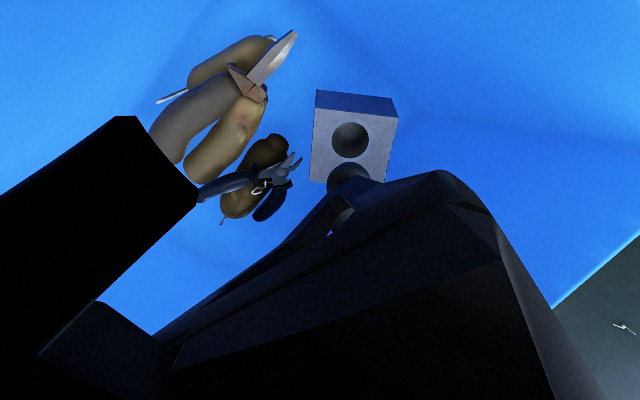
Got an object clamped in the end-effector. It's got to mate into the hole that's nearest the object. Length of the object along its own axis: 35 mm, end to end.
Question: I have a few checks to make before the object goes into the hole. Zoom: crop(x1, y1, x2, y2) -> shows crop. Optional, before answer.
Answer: crop(240, 90, 420, 270)
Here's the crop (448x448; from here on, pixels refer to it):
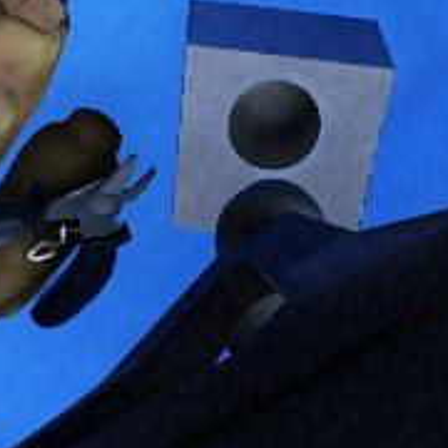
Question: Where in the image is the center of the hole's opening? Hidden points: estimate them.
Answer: (273, 126)
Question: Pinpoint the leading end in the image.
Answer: (273, 215)
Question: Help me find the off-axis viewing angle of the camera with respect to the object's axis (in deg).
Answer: 25.6
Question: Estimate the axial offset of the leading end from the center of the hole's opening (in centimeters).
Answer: 4.67
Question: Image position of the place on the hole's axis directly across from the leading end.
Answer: (266, 218)
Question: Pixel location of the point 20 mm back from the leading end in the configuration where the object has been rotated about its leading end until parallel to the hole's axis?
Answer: (270, 273)
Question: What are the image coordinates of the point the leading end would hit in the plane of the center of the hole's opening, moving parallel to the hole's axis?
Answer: (279, 123)
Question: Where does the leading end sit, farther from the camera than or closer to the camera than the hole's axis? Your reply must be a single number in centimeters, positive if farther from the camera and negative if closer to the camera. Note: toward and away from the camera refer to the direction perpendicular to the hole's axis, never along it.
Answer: -0.06
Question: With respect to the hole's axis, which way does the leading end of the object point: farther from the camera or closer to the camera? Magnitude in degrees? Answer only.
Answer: 0.6° farther
